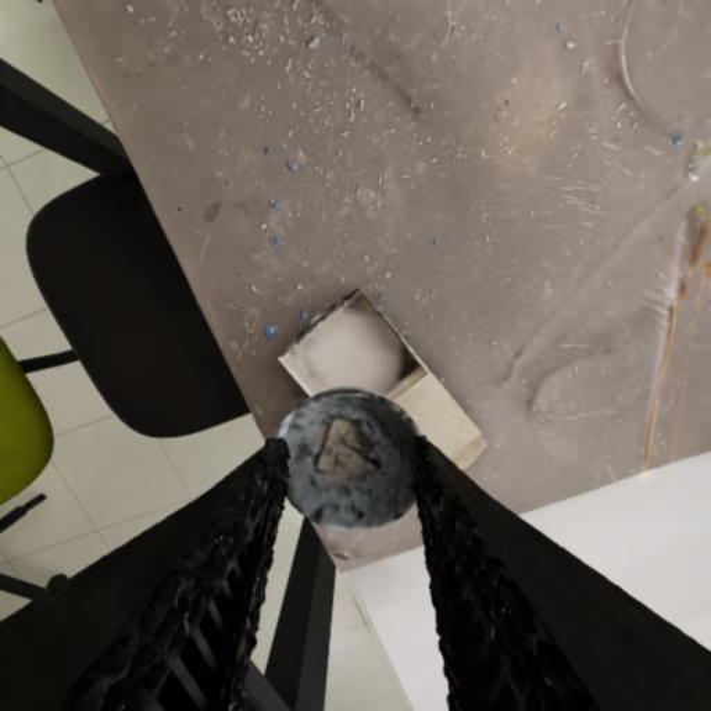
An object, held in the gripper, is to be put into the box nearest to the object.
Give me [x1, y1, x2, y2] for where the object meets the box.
[180, 210, 560, 590]
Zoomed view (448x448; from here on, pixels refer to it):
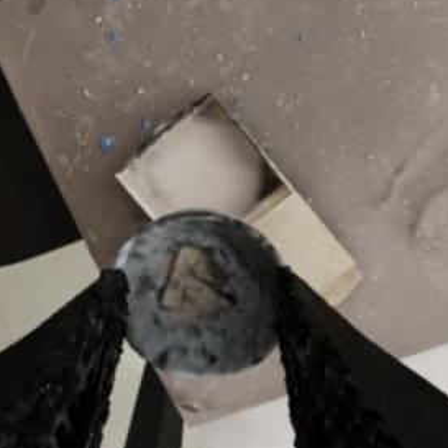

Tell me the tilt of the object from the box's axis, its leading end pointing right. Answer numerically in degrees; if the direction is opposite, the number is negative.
0

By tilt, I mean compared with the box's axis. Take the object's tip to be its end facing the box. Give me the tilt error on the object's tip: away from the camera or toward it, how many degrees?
Away from the camera, 5°

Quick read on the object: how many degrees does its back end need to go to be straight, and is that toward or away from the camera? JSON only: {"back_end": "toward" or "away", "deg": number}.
{"back_end": "away", "deg": 5}

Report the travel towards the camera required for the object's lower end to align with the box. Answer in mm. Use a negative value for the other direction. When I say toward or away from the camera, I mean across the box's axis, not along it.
23

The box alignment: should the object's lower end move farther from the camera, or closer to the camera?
Closer

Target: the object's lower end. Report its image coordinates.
x=200, y=279

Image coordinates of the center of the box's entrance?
x=205, y=184

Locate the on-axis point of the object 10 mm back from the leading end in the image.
x=199, y=294

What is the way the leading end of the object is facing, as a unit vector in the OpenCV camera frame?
[0.01, -0.10, 0.99]

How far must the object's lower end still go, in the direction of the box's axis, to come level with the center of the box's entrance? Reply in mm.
Unclear from nearly end-on: about 25 to 39 mm. A look from the side would settle it.

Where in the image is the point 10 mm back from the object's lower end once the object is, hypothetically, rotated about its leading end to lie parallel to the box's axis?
x=198, y=297

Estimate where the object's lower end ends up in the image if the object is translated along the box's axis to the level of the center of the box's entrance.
x=202, y=238
